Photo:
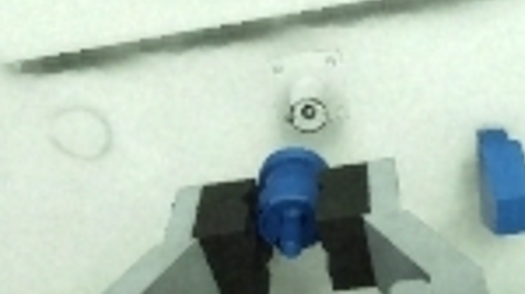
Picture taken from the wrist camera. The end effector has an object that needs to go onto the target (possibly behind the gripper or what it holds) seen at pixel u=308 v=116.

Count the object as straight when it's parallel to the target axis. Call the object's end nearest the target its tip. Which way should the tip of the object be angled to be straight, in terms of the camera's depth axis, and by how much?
Away from the camera, 8.5°
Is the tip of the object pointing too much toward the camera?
Yes
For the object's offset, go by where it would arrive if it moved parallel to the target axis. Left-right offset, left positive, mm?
2 mm
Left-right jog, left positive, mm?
-2 mm
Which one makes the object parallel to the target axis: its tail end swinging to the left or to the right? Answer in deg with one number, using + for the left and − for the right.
-0.6
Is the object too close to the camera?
No.
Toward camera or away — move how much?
6 mm toward the camera.
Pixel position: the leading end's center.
(295, 175)
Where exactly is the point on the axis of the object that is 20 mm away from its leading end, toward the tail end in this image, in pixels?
(291, 242)
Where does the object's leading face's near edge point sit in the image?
(296, 145)
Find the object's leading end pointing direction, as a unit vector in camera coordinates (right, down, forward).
[-0.01, -0.62, 0.78]
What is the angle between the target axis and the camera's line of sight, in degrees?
24.0°
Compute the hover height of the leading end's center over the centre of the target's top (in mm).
16 mm
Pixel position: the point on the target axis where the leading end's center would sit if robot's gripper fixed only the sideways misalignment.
(308, 148)
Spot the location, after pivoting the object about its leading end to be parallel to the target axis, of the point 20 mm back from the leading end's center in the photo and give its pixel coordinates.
(292, 229)
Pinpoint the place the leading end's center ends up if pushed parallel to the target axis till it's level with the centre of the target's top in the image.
(297, 141)
